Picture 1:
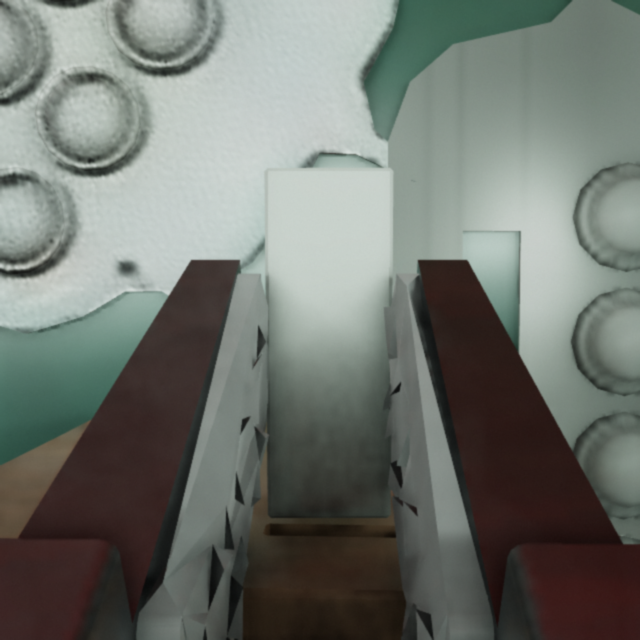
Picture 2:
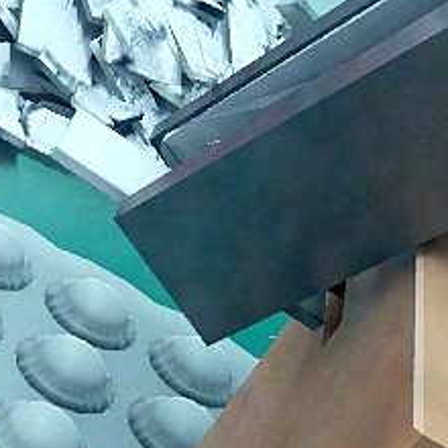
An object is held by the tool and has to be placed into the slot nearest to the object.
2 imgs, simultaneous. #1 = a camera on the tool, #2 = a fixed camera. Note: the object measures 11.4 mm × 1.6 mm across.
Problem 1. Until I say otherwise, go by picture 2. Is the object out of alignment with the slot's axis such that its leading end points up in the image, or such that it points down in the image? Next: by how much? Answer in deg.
down, 4°

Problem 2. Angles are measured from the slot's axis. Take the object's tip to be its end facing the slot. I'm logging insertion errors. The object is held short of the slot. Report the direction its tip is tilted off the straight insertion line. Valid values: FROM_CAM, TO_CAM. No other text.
FROM_CAM

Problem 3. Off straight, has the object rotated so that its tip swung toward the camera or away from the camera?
Away from the camera

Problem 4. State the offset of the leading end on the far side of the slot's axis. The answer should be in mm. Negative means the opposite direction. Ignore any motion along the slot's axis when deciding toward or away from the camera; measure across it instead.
-1
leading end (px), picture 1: (329, 515)
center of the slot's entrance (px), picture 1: (336, 530)
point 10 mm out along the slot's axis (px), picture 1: (337, 423)
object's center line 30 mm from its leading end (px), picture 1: (328, 191)
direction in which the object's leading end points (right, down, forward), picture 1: [0.00, 0.99, 0.11]
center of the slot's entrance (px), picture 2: (335, 305)
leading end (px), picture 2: (322, 303)
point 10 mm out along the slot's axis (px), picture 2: (251, 257)
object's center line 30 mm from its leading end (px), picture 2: (81, 142)
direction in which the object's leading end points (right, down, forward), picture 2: [0.84, 0.54, 0.09]
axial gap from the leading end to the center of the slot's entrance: 1 mm
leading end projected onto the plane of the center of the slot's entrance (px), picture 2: (333, 309)
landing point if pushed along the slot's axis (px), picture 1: (328, 529)

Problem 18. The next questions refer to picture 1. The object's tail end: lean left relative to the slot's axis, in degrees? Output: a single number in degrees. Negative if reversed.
1

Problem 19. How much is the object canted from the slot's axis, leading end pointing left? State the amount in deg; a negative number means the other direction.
-1

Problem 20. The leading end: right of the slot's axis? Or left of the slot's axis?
left

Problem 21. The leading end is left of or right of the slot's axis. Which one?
left
